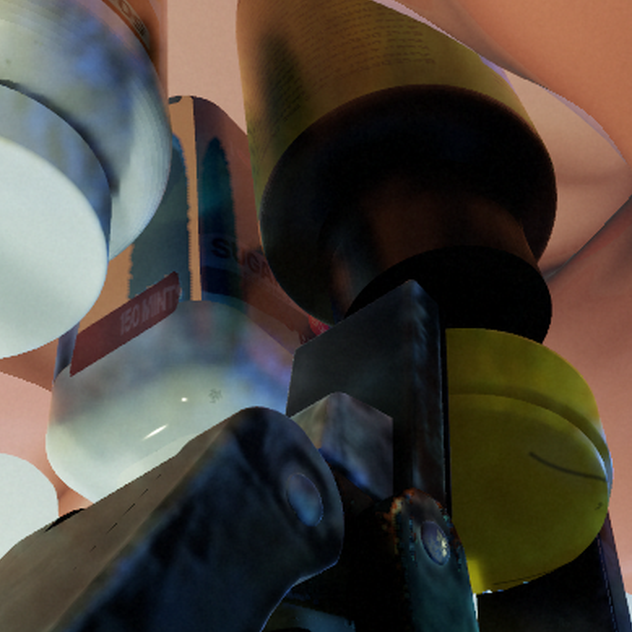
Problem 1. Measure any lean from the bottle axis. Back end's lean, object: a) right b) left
b
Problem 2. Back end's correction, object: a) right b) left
a
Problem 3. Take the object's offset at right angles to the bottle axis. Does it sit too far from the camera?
Yes.
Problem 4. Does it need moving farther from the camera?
No.
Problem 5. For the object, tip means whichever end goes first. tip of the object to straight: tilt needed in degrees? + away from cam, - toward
-6°
